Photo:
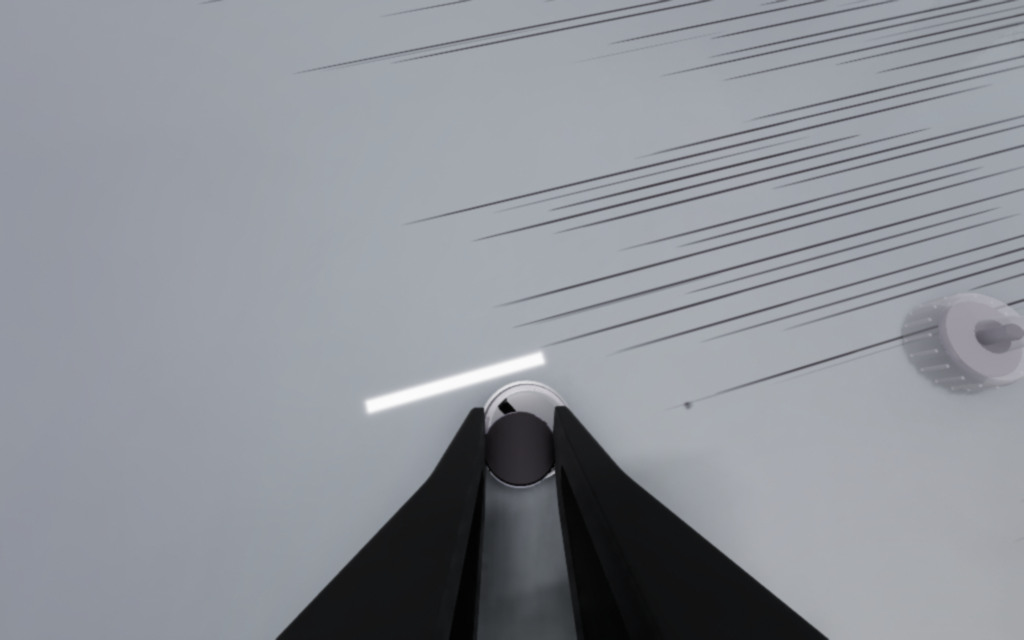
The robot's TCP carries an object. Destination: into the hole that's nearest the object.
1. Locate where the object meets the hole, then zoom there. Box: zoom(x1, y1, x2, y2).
zoom(390, 330, 640, 580)
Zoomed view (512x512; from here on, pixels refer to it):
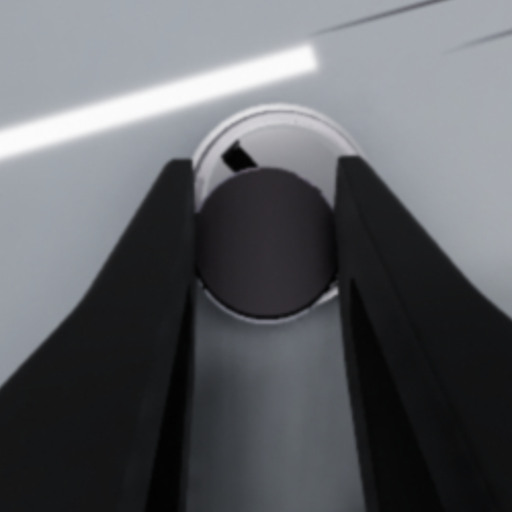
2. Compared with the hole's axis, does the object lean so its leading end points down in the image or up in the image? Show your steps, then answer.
Leading end at (265, 245)
10 mm back along its center line: (267, 221)
If it were straight, that would be at (269, 248)
The difference has a component of 27.0 px up in the image
At about 8.51 px/mm, that's 27.0 / 8.51 = 3.2 mm
Its tail end leans asin(3.2 / 10) = 19° that way, so its leading end points down in the image
=> Down
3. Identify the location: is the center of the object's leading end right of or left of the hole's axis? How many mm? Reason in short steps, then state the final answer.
Leading end at (265, 245), hole at (283, 203)
Gap along the axis ≈ 4.4 mm
Pushed straight in, it lands at (264, 244)
Its miss has a component of 19.2 px left
Scale that way ≈ 7.14 px/mm
Offset = 19.2 / 7.14 = 2.7 mm
=> Left, 2.7 mm
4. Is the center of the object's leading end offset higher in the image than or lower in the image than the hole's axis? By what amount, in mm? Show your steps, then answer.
Leading end at (265, 245), hole at (283, 203)
Gap along the axis ≈ 4.4 mm
Pushed straight in, it lands at (264, 244)
Its miss has a component of 41.4 px down in the image
Scale that way ≈ 7.45 px/mm
Offset = 41.4 / 7.45 = 5.6 mm
=> Lower, 5.6 mm
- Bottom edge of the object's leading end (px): (266, 325)
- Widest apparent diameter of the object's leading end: 151 px
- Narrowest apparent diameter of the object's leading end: 148 px
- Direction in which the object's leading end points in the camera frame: [-0.01, 0.56, 0.83]
